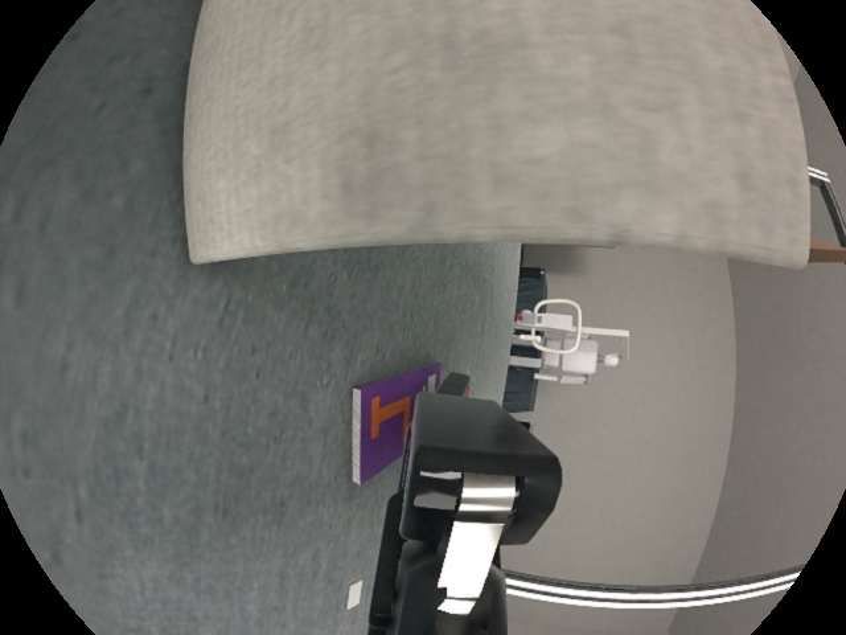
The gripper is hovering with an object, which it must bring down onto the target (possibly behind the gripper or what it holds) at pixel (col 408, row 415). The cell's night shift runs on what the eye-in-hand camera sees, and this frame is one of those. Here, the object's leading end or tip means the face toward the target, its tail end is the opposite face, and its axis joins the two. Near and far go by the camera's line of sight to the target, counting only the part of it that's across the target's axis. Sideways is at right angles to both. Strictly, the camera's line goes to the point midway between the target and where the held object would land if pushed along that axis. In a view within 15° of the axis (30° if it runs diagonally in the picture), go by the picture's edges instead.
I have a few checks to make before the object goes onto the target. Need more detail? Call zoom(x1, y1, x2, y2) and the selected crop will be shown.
zoom(300, 260, 600, 560)
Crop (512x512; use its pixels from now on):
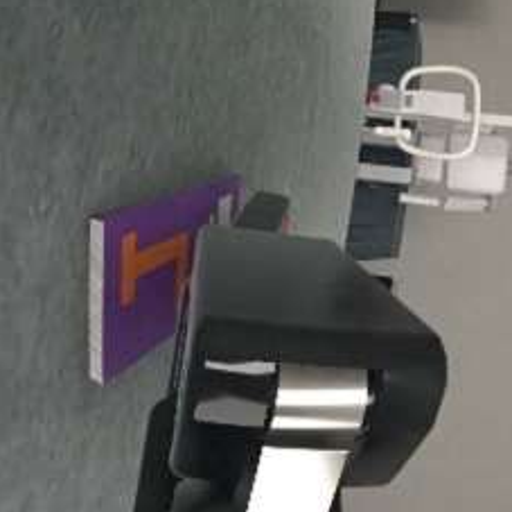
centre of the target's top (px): [184, 264]
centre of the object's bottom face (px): [214, 292]
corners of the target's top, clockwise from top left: [105, 218], [241, 174], [232, 290], [103, 386]
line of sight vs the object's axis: 81°
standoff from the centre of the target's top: 18.6 mm
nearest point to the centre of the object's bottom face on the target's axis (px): [224, 273]
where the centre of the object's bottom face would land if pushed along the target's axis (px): [173, 282]
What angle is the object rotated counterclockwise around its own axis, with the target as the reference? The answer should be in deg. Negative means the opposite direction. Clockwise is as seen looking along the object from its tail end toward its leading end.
3
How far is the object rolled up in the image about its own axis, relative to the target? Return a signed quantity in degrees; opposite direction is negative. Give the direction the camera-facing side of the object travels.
-3
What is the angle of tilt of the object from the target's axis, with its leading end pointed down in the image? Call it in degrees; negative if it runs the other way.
-1
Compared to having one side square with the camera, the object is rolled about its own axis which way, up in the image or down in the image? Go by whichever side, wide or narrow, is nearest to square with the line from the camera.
down
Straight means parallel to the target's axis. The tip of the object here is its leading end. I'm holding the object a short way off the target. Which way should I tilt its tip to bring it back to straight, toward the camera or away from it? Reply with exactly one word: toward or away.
away
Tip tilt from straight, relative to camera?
13° toward the camera.
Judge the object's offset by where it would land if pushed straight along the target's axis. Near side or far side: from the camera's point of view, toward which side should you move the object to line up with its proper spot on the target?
Far side
